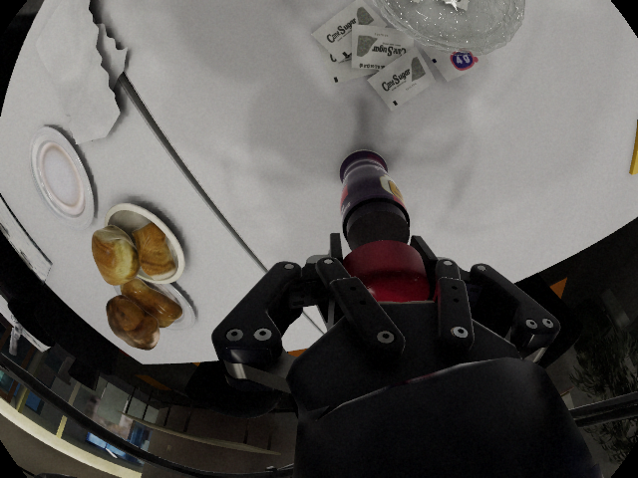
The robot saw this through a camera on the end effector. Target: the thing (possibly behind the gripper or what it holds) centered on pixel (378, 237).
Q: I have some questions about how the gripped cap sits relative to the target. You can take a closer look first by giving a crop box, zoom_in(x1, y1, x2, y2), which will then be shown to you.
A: zoom_in(310, 190, 440, 320)
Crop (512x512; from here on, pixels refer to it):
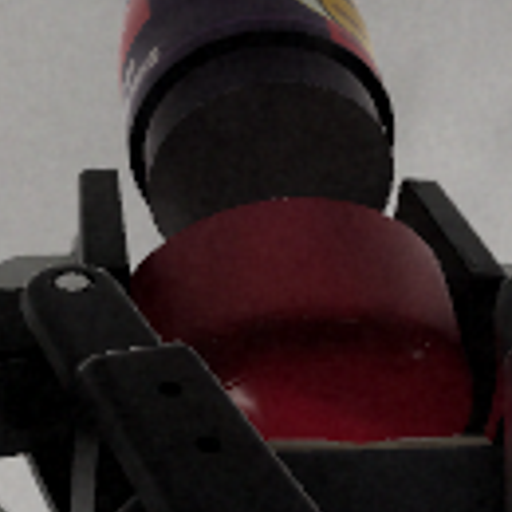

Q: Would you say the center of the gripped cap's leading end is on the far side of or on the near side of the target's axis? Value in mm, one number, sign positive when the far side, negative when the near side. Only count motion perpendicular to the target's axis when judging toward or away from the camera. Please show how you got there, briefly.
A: Leading end at (280, 324), target at (272, 188)
Gap along the axis ≈ 28.0 mm
Pushed straight on, it lands at (258, 206)
Its miss has a component of 15.3 px to the far side
Scale that way ≈ 4.63 px/mm
Offset = 15.3 / 4.63 = 3.3 mm
Answer: +3.3

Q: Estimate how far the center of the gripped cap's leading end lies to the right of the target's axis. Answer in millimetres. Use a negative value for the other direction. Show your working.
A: Leading end at (280, 324), target at (272, 188)
Gap along the axis ≈ 28.0 mm
Pushed straight on, it lands at (258, 206)
Its miss has a component of 16.8 px left
Scale that way ≈ 5.92 px/mm
Offset = 16.8 / 5.92 = 2.8 mm
Answer: -2.8
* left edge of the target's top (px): (149, 213)
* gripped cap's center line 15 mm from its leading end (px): (293, 404)
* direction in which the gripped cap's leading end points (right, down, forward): [0.04, -0.65, 0.76]
